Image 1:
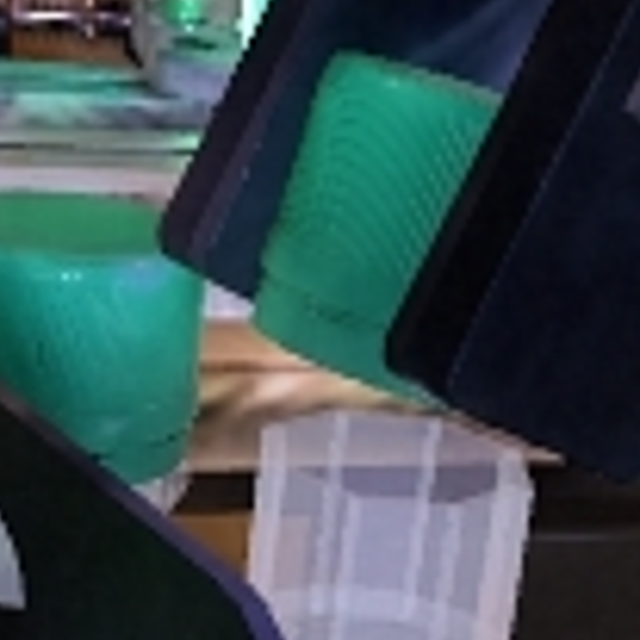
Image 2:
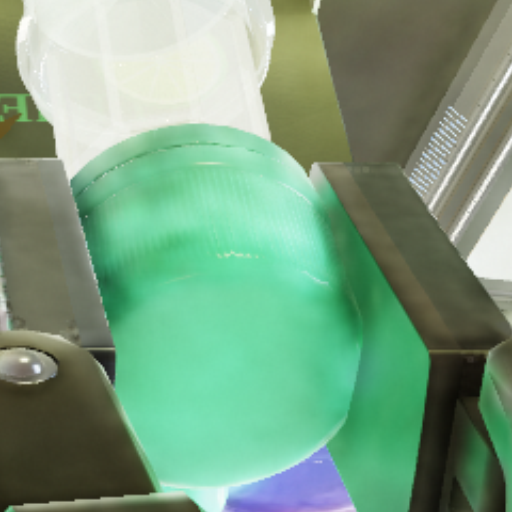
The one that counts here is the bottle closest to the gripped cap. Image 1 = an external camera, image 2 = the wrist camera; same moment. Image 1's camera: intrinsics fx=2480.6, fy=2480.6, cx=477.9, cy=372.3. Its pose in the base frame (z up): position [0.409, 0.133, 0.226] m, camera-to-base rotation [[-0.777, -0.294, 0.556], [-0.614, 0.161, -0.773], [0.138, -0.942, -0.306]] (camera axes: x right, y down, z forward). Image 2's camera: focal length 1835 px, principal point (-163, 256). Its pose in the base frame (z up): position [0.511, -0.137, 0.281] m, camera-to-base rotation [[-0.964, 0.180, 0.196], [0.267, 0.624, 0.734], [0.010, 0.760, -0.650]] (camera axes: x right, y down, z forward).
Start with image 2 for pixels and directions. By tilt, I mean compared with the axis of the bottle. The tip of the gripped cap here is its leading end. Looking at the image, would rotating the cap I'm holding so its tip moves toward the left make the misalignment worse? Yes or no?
Yes
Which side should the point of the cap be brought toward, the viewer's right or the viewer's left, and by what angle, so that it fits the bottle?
The viewer's right, 2°
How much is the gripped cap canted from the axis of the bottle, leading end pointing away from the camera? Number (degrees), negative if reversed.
+12
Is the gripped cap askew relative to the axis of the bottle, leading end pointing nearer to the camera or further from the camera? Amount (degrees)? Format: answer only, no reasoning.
12° further
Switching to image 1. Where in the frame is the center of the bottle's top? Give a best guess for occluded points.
(396, 457)
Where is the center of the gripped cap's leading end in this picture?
(414, 370)
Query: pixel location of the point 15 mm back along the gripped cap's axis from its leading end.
(476, 175)
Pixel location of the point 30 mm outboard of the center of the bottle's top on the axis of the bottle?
(451, 61)
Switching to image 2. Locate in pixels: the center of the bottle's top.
(169, 186)
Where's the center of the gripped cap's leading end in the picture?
(181, 237)
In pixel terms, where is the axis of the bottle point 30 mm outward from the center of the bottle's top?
(214, 448)
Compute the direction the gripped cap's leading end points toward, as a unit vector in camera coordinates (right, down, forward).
[0.01, -0.60, 0.80]
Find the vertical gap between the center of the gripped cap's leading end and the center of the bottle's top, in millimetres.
6.9
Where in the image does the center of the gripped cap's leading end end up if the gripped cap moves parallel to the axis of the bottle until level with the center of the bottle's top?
(171, 183)
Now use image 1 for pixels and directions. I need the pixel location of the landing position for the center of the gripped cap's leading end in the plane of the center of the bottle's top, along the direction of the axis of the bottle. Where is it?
(402, 457)
